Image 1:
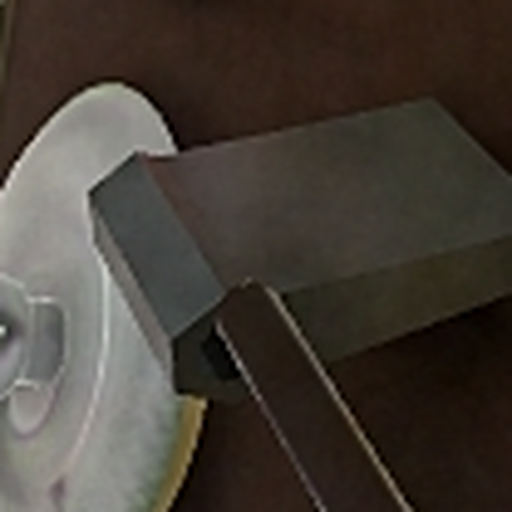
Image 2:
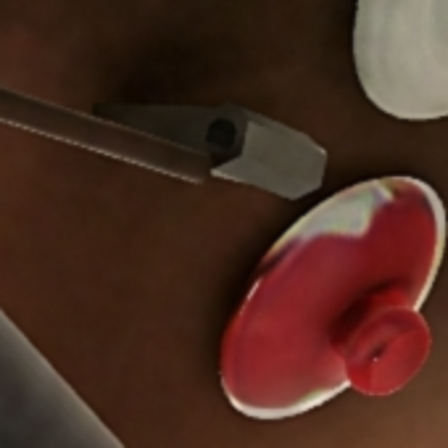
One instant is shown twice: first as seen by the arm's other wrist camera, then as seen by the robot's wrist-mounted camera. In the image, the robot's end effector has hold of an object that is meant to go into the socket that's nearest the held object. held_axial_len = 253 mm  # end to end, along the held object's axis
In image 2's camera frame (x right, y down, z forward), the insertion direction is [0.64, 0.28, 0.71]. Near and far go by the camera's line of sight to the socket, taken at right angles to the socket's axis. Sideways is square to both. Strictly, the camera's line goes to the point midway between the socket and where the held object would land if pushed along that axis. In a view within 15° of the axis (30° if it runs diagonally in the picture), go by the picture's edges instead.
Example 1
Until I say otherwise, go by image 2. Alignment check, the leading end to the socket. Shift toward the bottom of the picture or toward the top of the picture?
up
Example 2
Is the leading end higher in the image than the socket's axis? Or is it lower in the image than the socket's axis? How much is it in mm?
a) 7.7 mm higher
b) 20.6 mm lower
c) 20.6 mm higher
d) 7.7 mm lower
d
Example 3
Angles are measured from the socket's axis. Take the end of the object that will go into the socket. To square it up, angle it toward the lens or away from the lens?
Toward the lens
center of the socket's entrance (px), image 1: (232, 351)
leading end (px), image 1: (239, 299)
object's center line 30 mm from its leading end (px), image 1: (346, 483)
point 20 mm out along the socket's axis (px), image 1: (306, 472)
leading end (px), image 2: (205, 169)
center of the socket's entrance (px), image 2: (220, 135)
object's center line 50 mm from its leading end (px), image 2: (51, 120)
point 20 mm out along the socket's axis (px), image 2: (162, 111)
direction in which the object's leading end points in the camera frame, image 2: [0.62, 0.24, 0.75]
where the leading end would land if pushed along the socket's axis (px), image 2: (209, 171)
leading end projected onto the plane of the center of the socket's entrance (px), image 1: (233, 290)
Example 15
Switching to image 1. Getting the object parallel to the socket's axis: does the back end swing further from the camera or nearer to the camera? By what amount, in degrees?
further, 3 degrees
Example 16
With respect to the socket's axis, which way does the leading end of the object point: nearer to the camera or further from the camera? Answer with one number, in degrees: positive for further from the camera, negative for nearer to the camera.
3
